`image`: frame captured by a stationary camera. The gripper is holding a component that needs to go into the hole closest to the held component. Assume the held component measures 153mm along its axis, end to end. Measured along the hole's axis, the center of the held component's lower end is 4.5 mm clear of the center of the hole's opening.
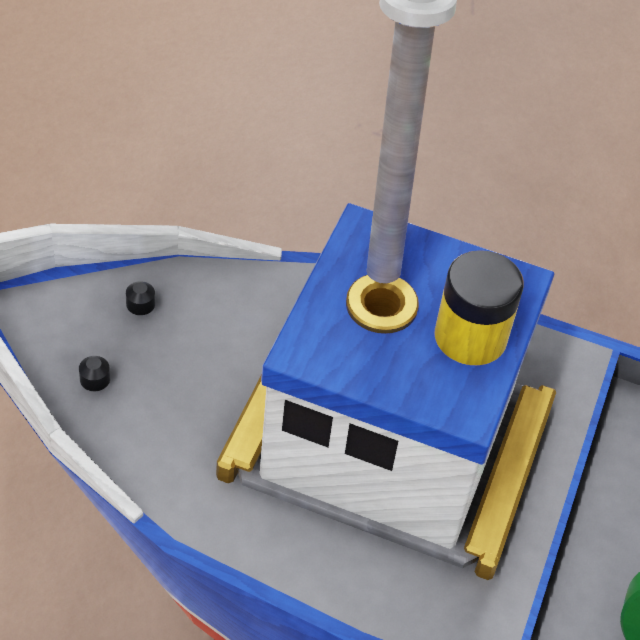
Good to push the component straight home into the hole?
No. Tilt the component's upper end 7 degrees towards the camera, pivoting on its leading end. Shift the component 0.9 mm right and 3.0 mm towards the camera. Then guide it straight in.
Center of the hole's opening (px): [382, 299]
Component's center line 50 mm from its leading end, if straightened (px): [409, 120]
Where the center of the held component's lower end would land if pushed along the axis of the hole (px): [380, 289]
